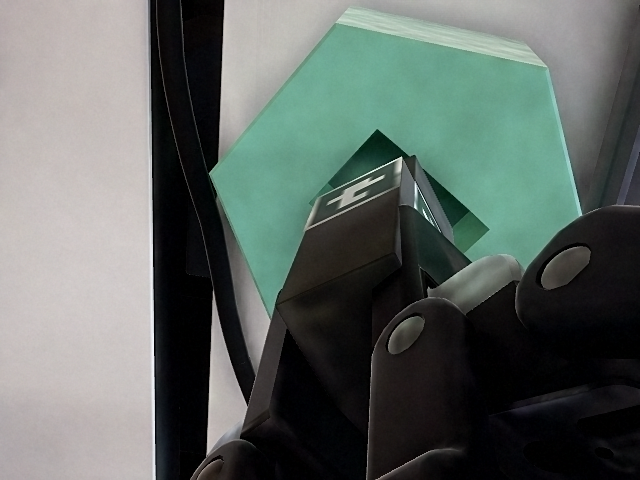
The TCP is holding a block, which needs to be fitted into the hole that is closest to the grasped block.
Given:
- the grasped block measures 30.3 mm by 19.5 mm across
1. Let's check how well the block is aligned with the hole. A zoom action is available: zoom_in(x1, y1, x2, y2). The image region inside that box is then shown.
zoom_in(140, 30, 530, 420)
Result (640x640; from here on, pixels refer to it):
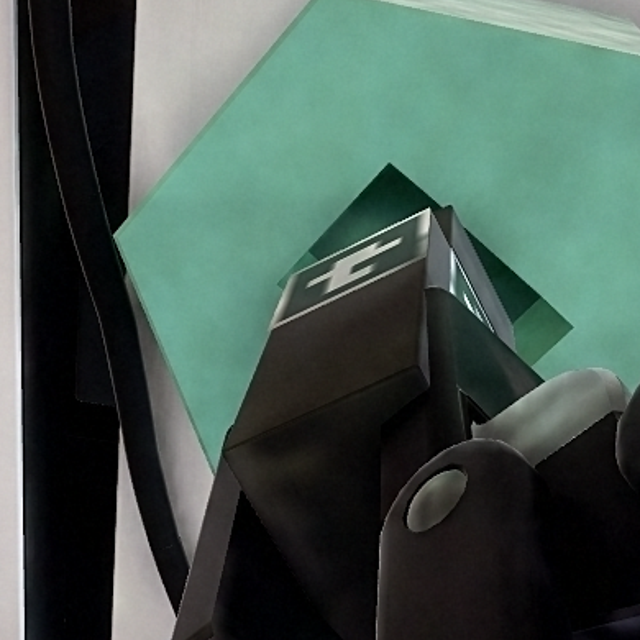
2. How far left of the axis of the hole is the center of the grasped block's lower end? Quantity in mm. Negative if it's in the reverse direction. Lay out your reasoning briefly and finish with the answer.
Leading end at [419, 295], hole at [423, 305]
Gap along the axis ≈ 2.9 mm
Pushed straight in, it lands at [419, 288]
Its miss has a component of 5.5 px left
Scale that way ≈ 7.09 px/mm
Offset = 5.5 / 7.09 = 0.8 mm
So: 0.8
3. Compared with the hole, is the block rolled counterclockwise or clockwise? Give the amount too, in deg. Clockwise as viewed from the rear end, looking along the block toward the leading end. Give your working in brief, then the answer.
Across its leading end, its midline runs from [356, 324] to [483, 266]
Matched to the hole, that would run from [372, 342] to [468, 246]
So it's rolled about 21° clockwise
So: clockwise, 21°
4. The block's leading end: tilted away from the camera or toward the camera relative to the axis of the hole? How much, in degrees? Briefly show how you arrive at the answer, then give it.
Leading end at [419, 295]
30 mm back along its center line: [411, 382]
If it were straight, that would be at [411, 388]
The difference has a component of 6.2 px toward the camera
At about 7.81 px/mm, that's 6.2 / 7.81 = 0.8 mm
Its rear end leans asin(0.8 / 30) = 2° that way, so its leading end points away from the camera
So: away, 2°
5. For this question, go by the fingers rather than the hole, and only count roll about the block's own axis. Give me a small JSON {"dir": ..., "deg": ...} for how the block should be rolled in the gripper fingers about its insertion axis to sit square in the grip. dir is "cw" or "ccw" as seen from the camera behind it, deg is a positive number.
{"dir": "ccw", "deg": 14}
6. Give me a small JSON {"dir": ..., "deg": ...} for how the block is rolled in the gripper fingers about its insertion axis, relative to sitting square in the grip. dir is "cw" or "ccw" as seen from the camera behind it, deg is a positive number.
{"dir": "cw", "deg": 14}
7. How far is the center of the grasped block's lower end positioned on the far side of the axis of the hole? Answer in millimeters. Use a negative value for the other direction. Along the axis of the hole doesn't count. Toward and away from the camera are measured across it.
-2.6
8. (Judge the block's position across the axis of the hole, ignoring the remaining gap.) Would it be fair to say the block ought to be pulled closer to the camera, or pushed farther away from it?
pushed
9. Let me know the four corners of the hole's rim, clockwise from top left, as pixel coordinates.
[390, 161], [575, 327], [454, 437], [274, 284]
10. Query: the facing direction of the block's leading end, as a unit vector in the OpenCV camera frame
[0.13, -0.37, 0.92]
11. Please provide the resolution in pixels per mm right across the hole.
7.1
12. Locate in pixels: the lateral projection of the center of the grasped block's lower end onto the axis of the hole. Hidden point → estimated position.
[423, 313]
